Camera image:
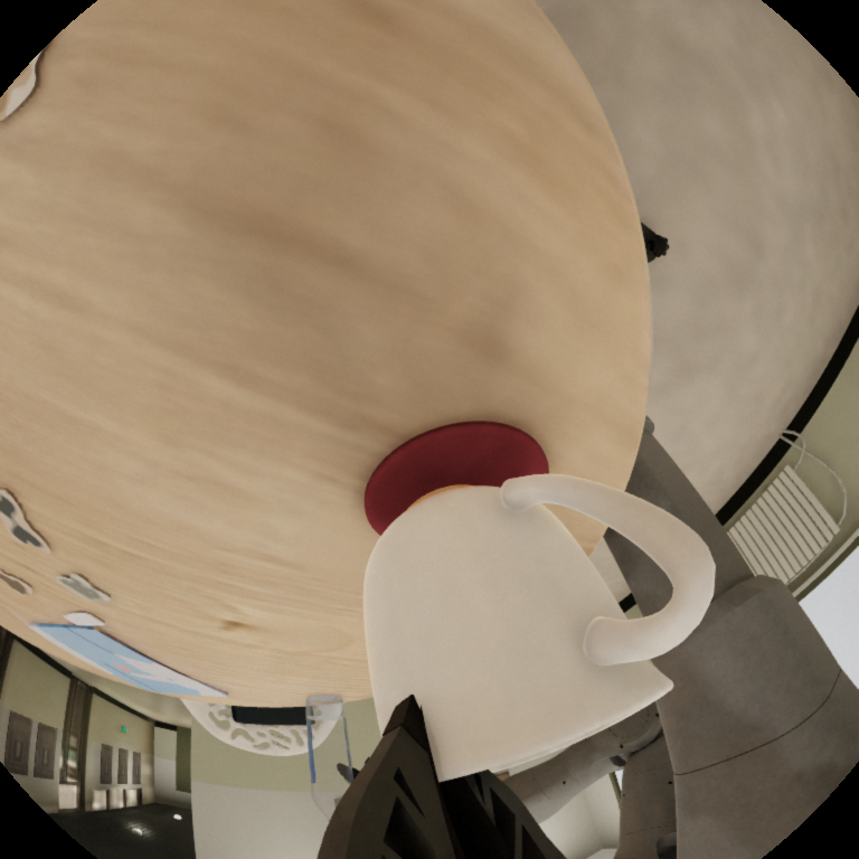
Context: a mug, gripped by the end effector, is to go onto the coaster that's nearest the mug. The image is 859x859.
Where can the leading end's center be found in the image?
(449, 523)

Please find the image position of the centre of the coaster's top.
(460, 500)

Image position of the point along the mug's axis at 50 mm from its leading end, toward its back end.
(484, 619)

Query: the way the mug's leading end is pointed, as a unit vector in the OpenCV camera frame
[-0.22, -0.55, 0.81]

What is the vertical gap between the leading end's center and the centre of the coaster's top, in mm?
17.0 mm

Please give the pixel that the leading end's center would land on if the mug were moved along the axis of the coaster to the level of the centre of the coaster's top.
(442, 495)

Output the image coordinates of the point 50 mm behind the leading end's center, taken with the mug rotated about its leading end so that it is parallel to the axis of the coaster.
(476, 625)

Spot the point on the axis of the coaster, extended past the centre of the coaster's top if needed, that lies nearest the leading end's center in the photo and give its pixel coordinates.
(468, 527)

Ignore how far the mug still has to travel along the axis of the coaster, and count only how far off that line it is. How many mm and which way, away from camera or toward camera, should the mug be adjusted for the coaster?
8.1 mm away from the camera.

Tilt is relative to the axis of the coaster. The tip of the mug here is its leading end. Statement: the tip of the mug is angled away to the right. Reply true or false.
false

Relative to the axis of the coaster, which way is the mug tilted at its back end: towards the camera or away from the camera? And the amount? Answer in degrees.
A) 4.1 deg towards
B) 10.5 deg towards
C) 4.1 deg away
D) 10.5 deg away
A
